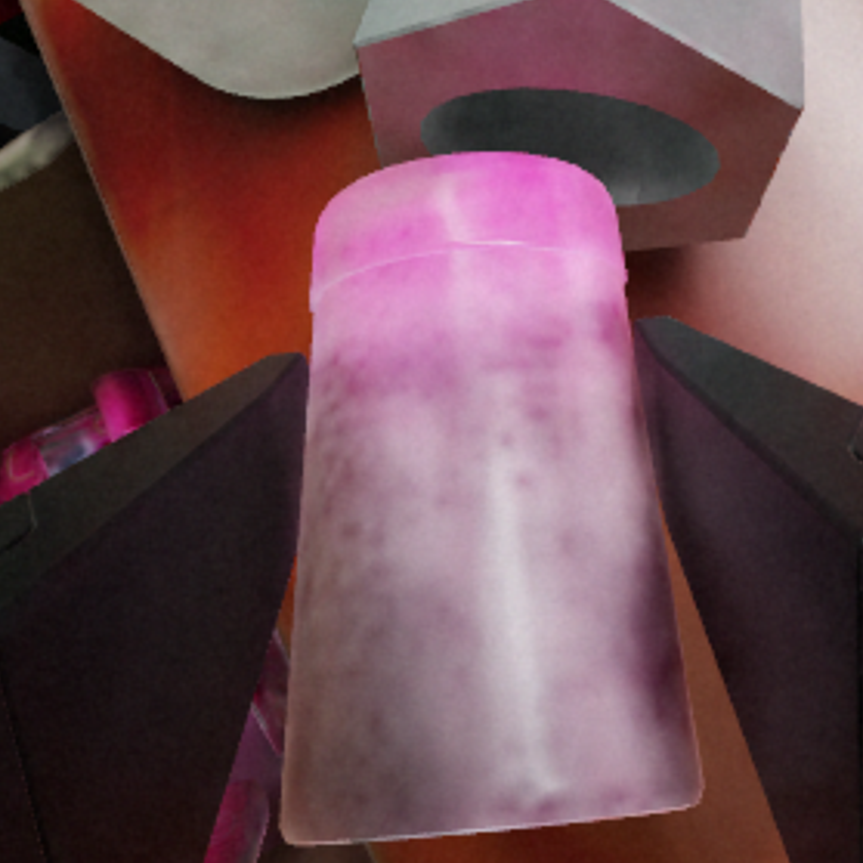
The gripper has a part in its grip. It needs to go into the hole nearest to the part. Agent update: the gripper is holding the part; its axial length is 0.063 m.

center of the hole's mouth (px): (565, 151)
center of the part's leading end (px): (463, 191)
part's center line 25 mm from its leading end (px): (472, 381)
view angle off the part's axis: 57.0 degrees
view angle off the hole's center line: 55.2 degrees
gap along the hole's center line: 9.1 mm
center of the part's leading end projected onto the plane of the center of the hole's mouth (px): (478, 135)

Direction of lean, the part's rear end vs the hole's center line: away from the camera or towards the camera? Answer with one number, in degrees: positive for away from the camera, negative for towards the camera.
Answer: -2.5

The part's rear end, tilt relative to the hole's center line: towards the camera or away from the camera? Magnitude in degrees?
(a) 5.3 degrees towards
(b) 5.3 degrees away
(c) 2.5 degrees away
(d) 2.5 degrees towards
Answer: d

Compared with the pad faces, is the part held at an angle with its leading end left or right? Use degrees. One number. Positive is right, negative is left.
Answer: 0.1

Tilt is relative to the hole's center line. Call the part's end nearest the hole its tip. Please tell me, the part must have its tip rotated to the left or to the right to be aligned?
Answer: To the right.
